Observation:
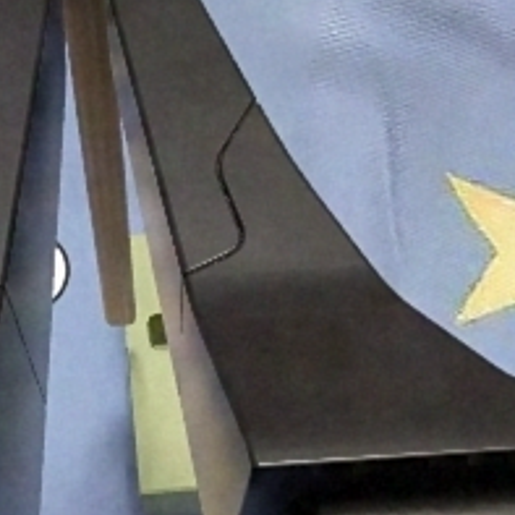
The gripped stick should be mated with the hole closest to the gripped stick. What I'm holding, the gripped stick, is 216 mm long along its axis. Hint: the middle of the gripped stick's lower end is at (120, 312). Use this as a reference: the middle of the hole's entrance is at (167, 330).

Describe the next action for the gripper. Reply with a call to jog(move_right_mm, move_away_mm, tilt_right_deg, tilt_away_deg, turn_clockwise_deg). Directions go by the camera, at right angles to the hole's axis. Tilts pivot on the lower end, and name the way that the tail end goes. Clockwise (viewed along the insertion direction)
jog(9.1, 1.3, -2, -2, 0)

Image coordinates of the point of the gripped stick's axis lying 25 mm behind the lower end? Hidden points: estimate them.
(115, 264)

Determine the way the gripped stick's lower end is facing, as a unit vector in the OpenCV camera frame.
[0.06, 0.46, 0.89]

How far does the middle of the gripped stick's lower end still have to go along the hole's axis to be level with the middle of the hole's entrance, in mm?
21 mm

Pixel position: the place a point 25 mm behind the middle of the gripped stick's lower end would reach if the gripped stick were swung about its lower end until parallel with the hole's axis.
(111, 270)

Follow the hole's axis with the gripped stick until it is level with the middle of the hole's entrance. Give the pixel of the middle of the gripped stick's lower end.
(126, 342)

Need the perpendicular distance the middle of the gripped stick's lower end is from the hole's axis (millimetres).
9
